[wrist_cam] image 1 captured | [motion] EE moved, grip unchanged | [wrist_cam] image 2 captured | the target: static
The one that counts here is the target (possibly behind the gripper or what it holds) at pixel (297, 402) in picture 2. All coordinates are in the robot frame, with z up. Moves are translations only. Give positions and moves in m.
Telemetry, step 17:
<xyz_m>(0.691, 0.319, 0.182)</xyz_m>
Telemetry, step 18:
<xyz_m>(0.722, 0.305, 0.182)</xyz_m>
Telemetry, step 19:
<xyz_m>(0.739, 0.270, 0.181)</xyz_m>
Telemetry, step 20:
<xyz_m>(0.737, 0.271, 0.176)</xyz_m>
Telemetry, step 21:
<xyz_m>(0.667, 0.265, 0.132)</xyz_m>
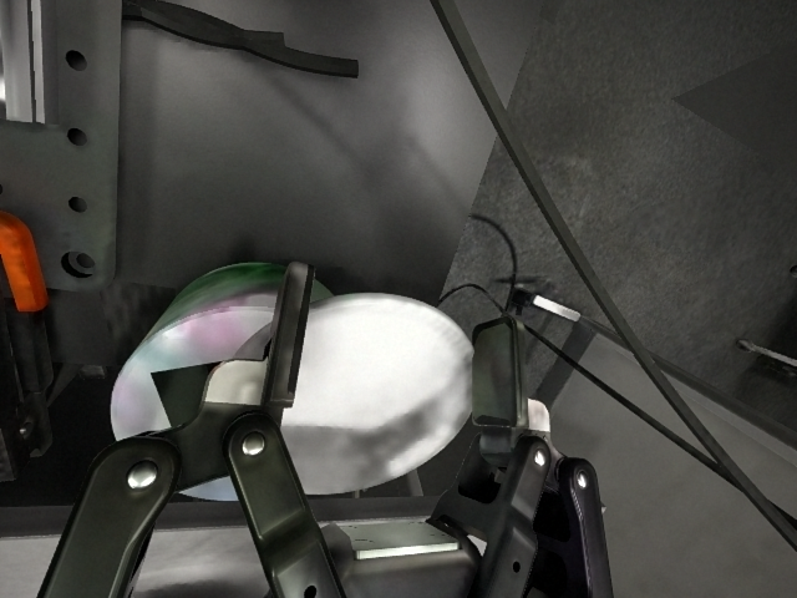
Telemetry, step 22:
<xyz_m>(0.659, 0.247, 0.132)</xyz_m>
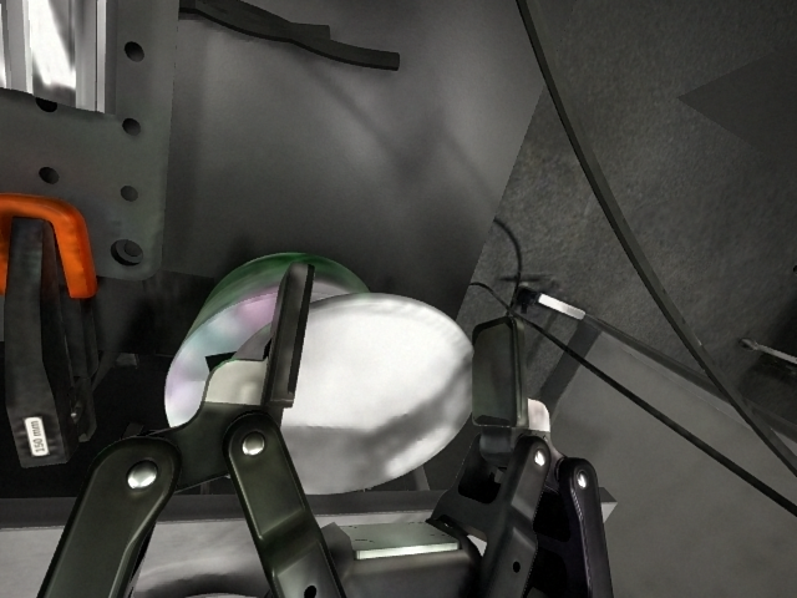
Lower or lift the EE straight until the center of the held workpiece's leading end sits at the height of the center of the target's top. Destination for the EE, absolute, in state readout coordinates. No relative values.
(0.659, 0.247, 0.121)
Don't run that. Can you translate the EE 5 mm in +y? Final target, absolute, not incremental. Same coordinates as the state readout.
(0.659, 0.252, 0.132)
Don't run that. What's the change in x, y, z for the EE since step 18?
(-0.063, -0.058, -0.050)
